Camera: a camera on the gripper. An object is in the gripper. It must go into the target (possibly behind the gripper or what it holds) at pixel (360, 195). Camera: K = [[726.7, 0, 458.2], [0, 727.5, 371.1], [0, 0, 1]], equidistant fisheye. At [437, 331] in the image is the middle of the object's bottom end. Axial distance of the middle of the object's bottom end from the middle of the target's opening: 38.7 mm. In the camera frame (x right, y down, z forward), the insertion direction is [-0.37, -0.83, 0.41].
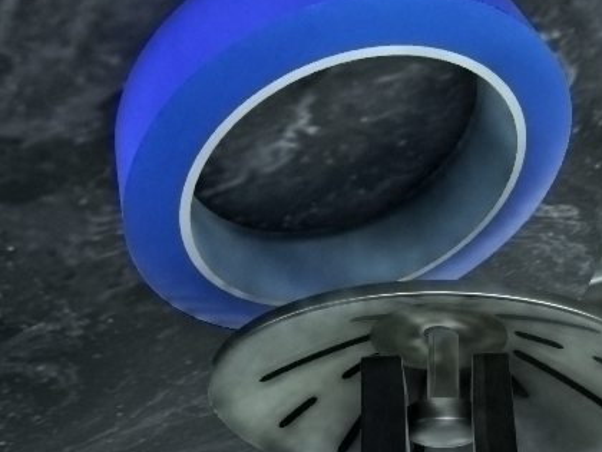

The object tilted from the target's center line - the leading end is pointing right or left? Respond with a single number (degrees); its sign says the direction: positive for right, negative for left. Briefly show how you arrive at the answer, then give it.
Leading end at [437, 331]
20 mm back along its center line: [438, 426]
If it were straight, that would be at [476, 419]
The difference has a component of 38.2 px left
At about 5.44 px/mm, that's 38.2 / 5.44 = 7.0 mm
Its rear end leans asin(7.0 / 20) = 20° that way, so its leading end points right
Answer: 20

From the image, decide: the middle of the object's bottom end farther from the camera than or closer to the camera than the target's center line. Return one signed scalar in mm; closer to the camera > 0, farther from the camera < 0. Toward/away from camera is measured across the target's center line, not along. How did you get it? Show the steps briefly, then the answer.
Leading end at [437, 331], target at [360, 195]
Gap along the axis ≈ 38.7 mm
Pushed straight in, it lands at [376, 191]
Its miss has a component of 2.4 px farther from the camera
Scale that way ≈ 2.86 px/mm
Offset = 2.4 / 2.86 = 0.8 mm
Answer: -0.8

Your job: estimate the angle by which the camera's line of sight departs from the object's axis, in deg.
61 deg

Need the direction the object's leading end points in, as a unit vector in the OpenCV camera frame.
[-0.02, -0.90, 0.44]

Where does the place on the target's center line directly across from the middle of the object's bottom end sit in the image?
[420, 336]

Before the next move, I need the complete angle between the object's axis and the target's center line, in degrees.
21 deg
